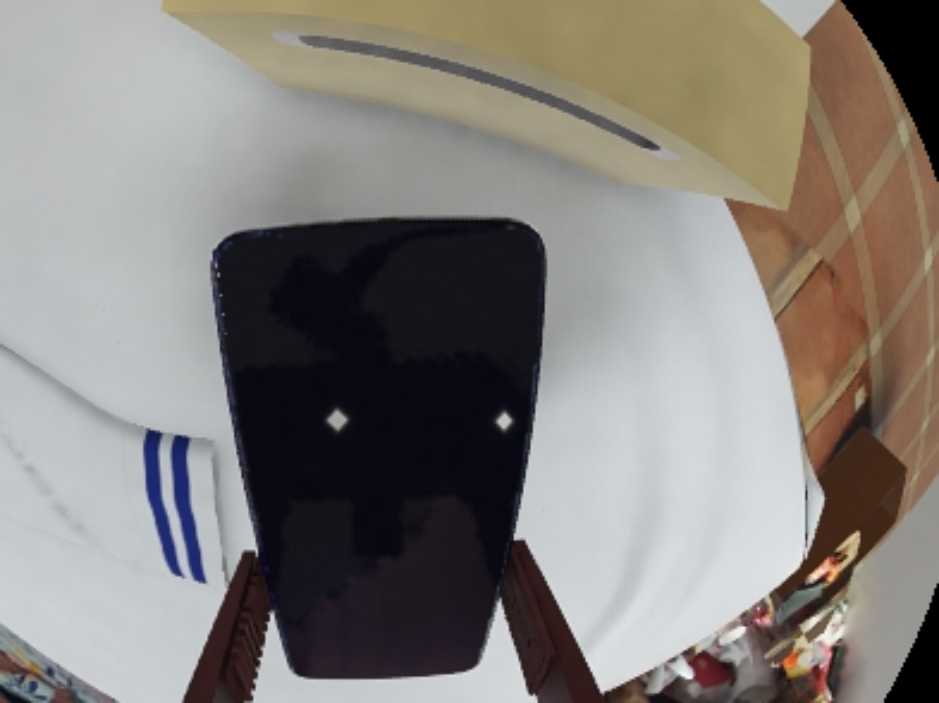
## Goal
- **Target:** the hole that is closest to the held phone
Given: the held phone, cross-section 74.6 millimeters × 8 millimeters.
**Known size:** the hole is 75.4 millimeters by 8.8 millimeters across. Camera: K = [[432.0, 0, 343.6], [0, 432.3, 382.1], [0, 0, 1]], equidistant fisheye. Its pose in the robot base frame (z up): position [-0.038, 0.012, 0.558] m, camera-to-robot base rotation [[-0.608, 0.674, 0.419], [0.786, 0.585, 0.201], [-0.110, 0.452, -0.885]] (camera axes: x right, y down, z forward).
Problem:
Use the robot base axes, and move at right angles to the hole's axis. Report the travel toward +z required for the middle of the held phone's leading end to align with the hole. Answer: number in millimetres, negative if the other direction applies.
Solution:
6.5
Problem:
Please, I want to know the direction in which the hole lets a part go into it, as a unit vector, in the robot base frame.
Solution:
[-0.90, -0.44, 0.00]
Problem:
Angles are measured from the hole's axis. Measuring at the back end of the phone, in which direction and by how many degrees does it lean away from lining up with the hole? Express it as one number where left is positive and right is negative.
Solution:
-16°
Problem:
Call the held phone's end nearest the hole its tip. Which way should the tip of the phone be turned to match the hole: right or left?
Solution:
Right
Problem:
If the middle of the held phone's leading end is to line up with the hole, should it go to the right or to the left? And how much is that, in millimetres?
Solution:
Right, 15.8 mm
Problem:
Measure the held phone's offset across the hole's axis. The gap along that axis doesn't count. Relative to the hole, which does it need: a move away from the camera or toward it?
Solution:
toward
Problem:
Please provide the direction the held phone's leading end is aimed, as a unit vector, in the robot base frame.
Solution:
[-0.74, -0.66, -0.10]
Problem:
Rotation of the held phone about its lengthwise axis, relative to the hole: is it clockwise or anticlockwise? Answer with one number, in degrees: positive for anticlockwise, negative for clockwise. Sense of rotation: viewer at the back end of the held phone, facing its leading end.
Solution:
-4
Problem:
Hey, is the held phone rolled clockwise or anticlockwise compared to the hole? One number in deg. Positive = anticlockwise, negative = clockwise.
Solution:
-4
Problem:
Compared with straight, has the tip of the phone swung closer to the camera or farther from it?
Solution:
farther
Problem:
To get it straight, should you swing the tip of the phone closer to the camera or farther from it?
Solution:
closer
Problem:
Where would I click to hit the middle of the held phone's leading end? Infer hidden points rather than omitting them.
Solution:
(379, 216)
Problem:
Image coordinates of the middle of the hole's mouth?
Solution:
(493, 80)
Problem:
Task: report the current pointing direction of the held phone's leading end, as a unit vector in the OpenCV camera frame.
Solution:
[-0.06, -0.93, -0.35]
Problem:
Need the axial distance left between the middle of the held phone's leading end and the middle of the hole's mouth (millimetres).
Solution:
33.4 mm
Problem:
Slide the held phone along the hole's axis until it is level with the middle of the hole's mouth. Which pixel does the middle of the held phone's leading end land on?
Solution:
(413, 67)
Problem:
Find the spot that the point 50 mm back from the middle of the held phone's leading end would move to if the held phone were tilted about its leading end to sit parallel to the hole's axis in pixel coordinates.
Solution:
(333, 416)
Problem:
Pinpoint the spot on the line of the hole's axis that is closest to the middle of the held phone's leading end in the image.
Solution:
(453, 238)
